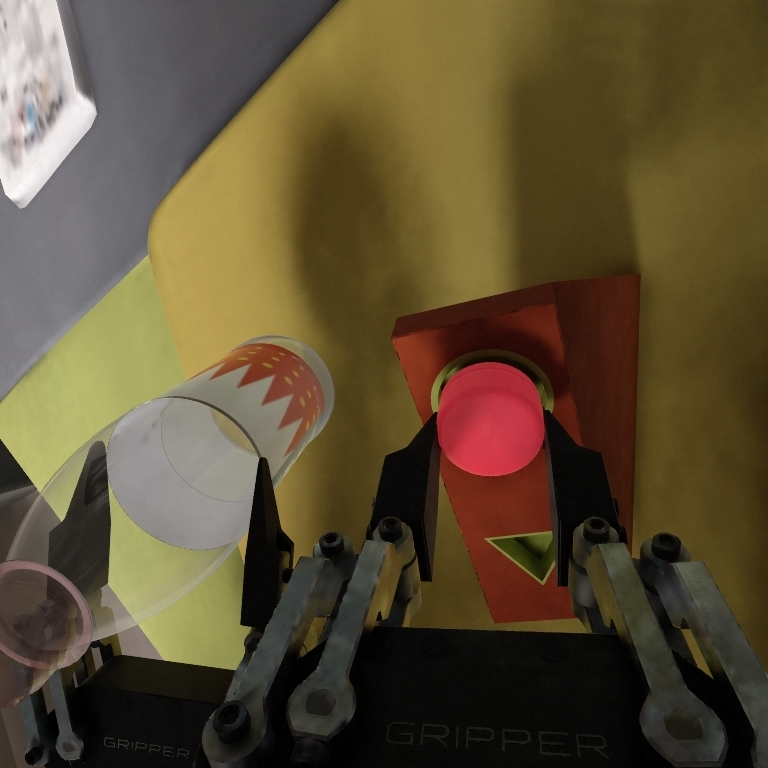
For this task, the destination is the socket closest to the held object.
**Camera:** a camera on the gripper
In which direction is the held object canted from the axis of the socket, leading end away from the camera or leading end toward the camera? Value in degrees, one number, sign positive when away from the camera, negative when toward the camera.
4
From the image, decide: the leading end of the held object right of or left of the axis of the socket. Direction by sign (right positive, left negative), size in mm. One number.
-0.5
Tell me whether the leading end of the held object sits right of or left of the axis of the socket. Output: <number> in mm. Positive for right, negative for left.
-0.5
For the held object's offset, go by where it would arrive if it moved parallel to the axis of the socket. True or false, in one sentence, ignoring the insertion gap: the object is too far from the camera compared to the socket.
False, it is not too far from the camera.
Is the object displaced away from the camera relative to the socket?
No
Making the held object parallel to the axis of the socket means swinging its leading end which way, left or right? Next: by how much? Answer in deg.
0 degrees
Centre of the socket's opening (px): [491, 401]
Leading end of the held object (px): [489, 405]
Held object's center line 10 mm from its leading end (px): [489, 422]
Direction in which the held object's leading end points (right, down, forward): [0.16, -0.48, 0.86]
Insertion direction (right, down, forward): [0.16, -0.54, 0.83]
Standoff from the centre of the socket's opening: 5.3 mm
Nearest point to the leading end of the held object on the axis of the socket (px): [491, 411]
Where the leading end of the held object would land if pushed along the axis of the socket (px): [489, 396]
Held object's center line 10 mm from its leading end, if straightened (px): [489, 424]
